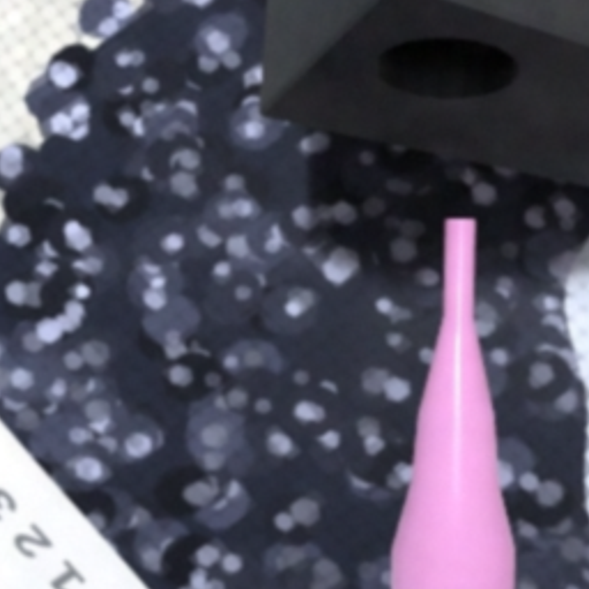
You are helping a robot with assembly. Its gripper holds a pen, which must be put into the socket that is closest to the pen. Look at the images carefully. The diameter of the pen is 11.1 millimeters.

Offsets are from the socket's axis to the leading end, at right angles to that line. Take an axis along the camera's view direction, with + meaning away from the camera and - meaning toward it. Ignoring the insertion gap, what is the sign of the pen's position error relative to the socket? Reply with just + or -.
+
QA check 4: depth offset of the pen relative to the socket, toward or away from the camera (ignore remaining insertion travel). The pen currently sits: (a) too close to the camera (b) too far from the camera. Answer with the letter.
b
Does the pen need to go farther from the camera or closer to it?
Closer to the camera, by 3.1 mm.
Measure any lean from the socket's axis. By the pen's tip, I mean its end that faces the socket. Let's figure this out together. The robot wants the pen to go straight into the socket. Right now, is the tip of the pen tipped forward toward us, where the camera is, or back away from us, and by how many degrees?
Forward toward us, 6 degrees.
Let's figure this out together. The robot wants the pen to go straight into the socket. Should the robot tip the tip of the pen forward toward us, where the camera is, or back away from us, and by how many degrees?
Back away from us, 6 degrees.
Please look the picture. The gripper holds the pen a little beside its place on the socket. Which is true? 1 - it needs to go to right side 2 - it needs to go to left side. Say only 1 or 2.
2
